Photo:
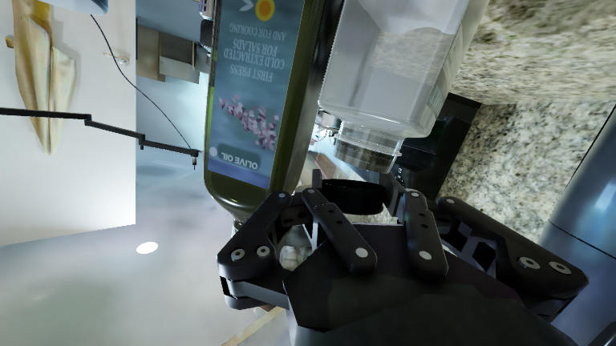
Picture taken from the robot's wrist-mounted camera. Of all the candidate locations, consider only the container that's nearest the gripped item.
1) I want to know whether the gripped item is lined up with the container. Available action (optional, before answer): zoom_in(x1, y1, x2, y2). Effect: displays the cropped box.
zoom_in(300, 120, 410, 230)
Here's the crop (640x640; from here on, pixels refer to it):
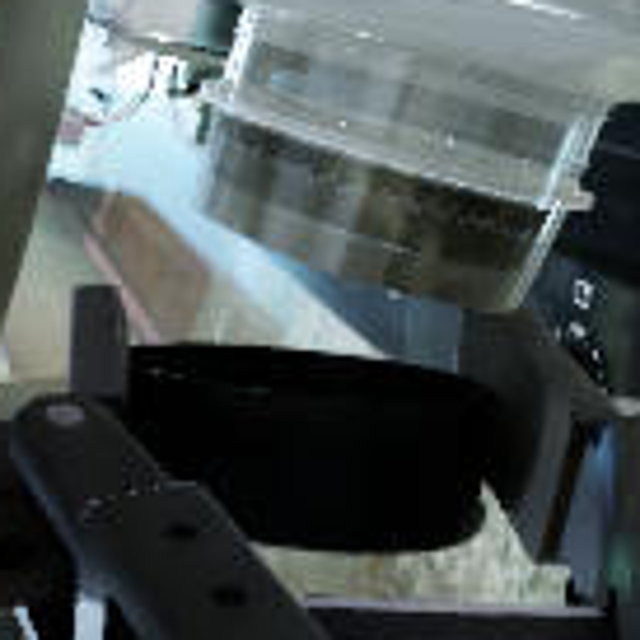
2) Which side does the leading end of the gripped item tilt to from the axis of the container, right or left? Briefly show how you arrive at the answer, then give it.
Leading end at (297, 368)
10 mm back along its center line: (291, 435)
If it were straight, that would be at (277, 430)
The difference has a component of 15.4 px right
At about 7.0 px/mm, that's 15.4 / 7.0 = 2.2 mm
Its rear end leans asin(2.2 / 10) = 13° that way, so its leading end points left
Answer: left
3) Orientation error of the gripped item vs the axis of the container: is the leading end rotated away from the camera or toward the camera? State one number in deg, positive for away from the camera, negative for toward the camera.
8
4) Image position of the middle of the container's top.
(350, 251)
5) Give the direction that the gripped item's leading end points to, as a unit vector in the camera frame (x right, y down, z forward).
[0.07, -0.99, -0.09]
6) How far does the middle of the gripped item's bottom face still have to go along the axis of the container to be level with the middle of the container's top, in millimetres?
17.4 mm
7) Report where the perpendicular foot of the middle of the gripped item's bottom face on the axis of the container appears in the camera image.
(313, 359)
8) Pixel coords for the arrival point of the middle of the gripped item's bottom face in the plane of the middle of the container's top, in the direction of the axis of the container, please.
(335, 255)
